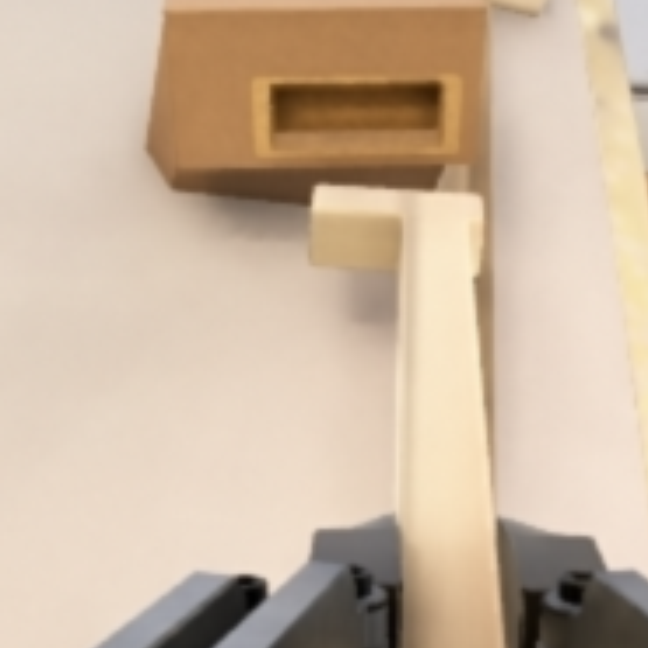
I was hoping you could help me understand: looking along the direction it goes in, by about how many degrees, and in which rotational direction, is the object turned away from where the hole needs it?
3° clockwise

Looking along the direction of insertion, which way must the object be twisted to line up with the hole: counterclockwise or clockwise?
counterclockwise

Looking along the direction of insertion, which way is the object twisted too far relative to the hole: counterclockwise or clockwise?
clockwise

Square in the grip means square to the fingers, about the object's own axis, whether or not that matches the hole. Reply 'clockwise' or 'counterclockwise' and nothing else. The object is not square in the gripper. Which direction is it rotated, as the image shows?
clockwise

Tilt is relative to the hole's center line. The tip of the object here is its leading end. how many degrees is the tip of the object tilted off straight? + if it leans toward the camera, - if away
-4°

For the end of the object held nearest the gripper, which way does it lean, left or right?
left

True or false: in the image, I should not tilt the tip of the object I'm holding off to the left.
False

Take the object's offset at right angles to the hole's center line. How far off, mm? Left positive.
-6.4 mm

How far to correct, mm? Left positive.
6.4 mm

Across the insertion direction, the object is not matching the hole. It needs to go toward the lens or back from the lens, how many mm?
Toward the lens, 22.2 mm.

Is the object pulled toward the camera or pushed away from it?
pushed

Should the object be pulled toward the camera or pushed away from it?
pulled
